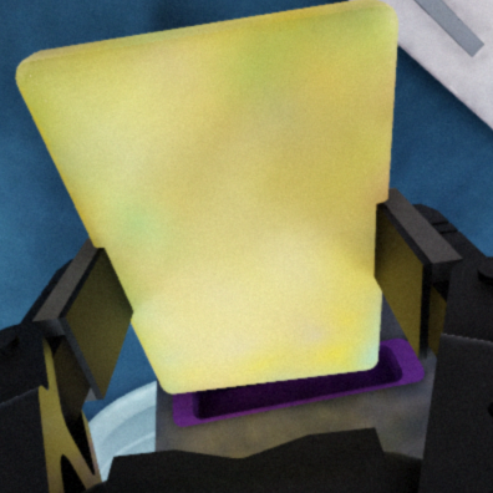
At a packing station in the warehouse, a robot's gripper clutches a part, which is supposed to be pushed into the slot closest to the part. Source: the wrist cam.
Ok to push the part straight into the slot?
Not yet. Swing the part's tail end 5 degrees toward the camera, pivoting on its leading end. Twist it 5 degrees counterclockwise, as seen from its tail end. Shift the part 8.4 mm right. Then guide it straight in.
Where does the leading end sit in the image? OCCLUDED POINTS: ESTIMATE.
[267, 370]
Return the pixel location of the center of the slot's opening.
[293, 381]
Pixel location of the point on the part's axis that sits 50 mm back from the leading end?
[244, 255]
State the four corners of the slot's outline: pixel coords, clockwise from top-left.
[191, 382], [388, 343], [406, 379], [193, 420]
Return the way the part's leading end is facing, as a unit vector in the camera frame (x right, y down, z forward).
[0.17, 0.79, 0.59]
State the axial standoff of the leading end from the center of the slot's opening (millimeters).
10.1 mm
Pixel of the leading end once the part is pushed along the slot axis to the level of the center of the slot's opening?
[270, 386]
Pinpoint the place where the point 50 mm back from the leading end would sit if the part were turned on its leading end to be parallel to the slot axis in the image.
[245, 266]
